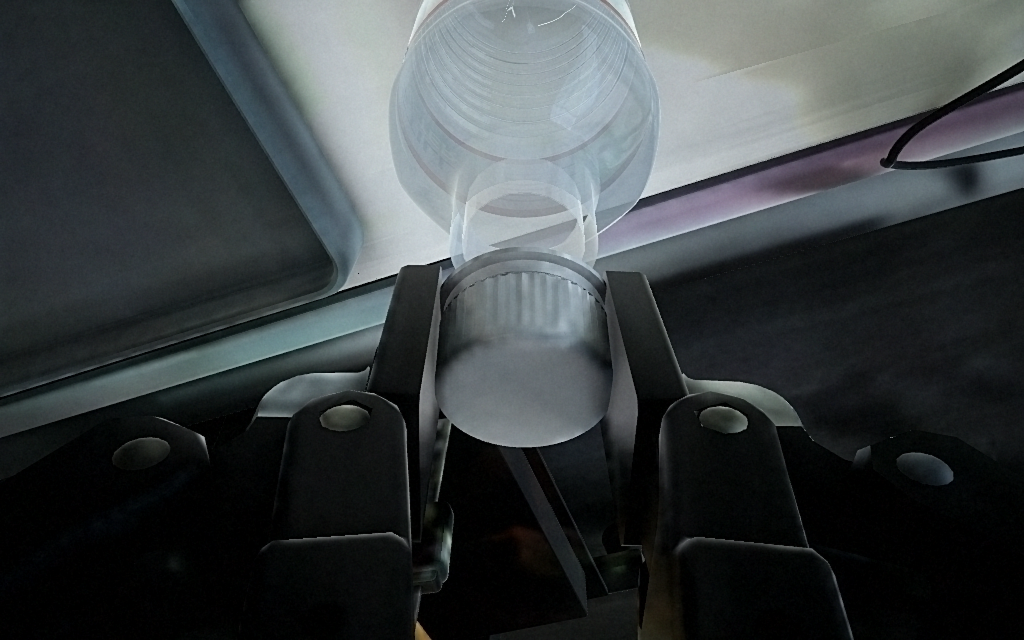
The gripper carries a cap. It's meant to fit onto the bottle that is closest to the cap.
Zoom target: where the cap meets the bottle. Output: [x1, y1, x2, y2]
[310, 30, 720, 440]
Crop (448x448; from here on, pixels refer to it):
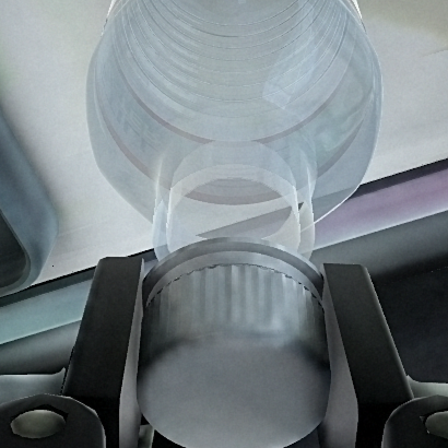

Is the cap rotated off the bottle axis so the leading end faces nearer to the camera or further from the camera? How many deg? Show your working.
Leading end at [234, 309]
10 mm back along its center line: [234, 363]
If it were straight, that would be at [233, 355]
The difference has a component of 7.8 px further from the camera
At about 5.83 px/mm, that's 7.8 / 5.83 = 1.3 mm
Its tail end leans asin(1.3 / 10) = 7° that way, so its leading end points nearer to the camera
=> Nearer, 7°

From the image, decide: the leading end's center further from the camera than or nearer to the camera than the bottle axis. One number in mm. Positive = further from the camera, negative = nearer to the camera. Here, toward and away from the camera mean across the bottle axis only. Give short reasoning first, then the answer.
Leading end at [234, 309], bottle at [233, 236]
Gap along the axis ≈ 25.9 mm
Pushed straight on, it lands at [234, 212]
Its miss has a component of 24.8 px nearer to the camera
Scale that way ≈ 5.24 px/mm
Offset = 24.8 / 5.24 = 4.7 mm
=> -4.7

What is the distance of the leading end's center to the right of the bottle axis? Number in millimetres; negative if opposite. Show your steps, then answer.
Leading end at [234, 309], bottle at [233, 236]
Gap along the axis ≈ 25.9 mm
Pushed straight on, it lands at [234, 212]
Its miss has a component of 1.3 px to the right
Scale that way ≈ 6.14 px/mm
Offset = 1.3 / 6.14 = 0.2 mm
=> 0.2
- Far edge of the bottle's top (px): [232, 291]
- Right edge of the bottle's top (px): [301, 237]
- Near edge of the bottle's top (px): [233, 176]
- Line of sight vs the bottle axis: 33°
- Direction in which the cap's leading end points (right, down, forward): [0.00, -0.71, 0.70]
